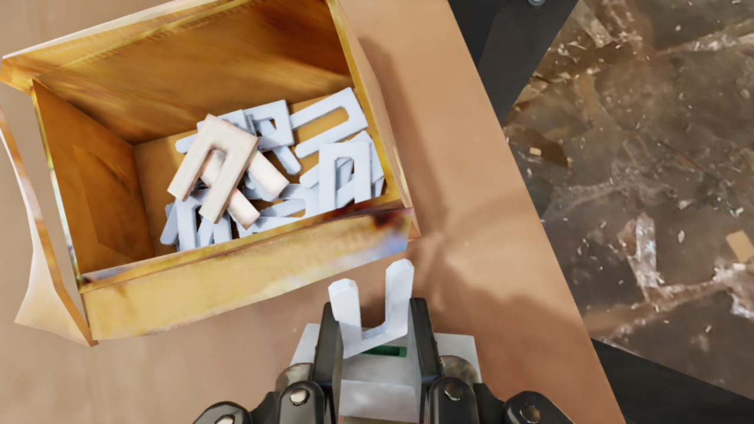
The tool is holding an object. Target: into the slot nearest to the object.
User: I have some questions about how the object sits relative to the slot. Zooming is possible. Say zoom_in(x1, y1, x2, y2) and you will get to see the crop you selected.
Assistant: zoom_in(230, 180, 460, 410)
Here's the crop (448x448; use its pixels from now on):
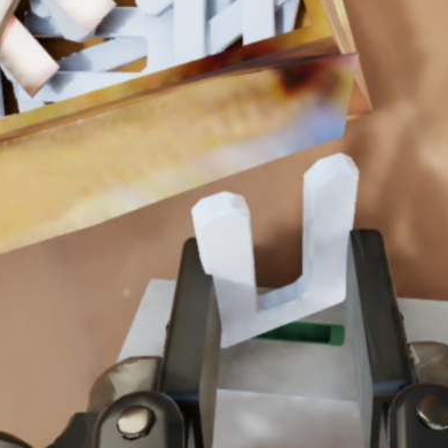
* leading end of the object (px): (281, 316)
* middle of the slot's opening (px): (266, 329)
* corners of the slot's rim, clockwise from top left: (205, 315), (331, 325), (330, 343), (200, 332)
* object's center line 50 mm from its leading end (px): (276, 183)
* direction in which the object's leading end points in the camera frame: [0.01, 0.72, 0.70]
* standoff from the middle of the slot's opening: 10.1 mm
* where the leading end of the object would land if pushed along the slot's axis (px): (281, 349)
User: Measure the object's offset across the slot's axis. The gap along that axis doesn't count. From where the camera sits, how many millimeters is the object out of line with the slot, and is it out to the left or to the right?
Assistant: 3.6 mm, to the right
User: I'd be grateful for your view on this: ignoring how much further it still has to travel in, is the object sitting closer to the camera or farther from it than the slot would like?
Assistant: closer
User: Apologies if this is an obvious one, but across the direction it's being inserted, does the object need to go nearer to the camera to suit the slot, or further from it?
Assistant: further
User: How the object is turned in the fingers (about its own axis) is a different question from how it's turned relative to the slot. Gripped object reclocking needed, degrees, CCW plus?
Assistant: -21°
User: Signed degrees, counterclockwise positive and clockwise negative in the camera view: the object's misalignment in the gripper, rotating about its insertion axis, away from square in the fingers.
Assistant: 21°
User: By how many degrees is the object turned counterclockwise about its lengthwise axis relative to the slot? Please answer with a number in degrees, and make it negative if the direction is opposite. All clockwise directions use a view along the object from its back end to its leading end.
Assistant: +28
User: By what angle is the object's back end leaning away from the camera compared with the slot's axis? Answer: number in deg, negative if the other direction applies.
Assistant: -19
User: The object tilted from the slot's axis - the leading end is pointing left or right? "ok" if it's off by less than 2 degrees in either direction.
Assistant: ok
